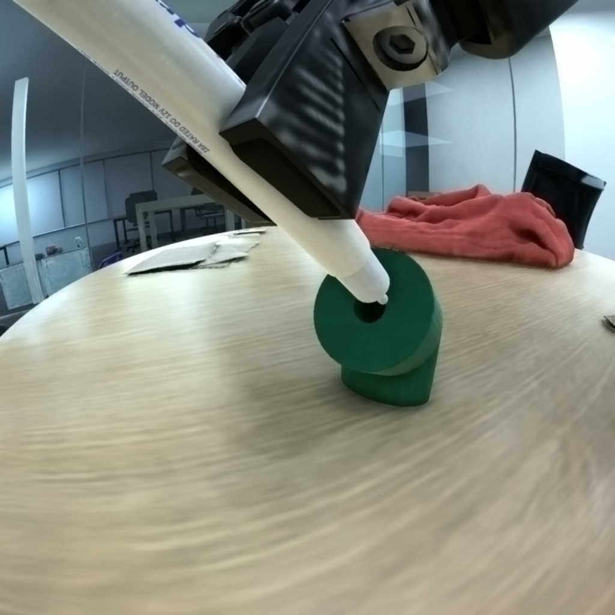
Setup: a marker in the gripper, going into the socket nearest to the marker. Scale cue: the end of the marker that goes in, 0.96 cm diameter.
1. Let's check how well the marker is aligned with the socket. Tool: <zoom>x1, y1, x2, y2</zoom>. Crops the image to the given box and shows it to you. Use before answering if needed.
<zoom>290, 210, 440, 360</zoom>
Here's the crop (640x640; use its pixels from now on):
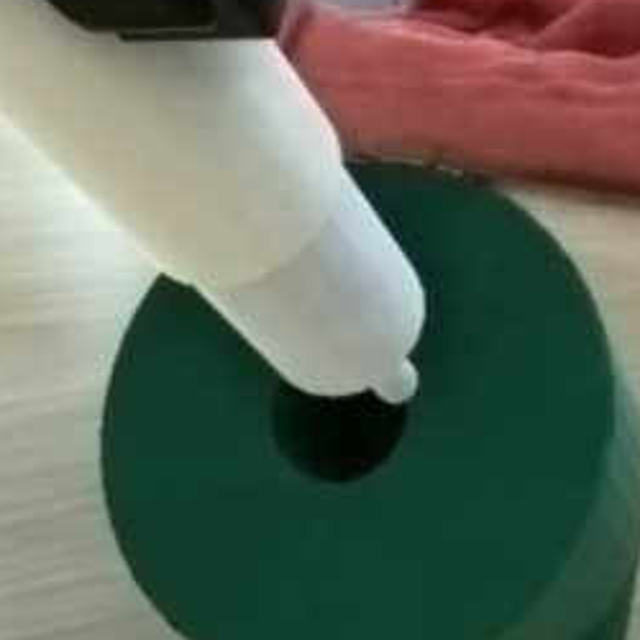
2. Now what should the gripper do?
Tilt the marker's rear end 8° toward the bottom of the picture, pivoting on its leading end. Shift the marker 7 mm left and 2 mm toward the top of the picture. Then push it straight in.
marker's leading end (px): (402, 389)
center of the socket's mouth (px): (337, 411)
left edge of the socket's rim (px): (270, 422)
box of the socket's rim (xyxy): [271, 341, 406, 483]
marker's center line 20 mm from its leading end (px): (277, 236)
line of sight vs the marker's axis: 30°
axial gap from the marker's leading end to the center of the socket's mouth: 7 mm
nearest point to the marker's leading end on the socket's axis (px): (301, 383)
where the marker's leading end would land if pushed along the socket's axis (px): (432, 417)
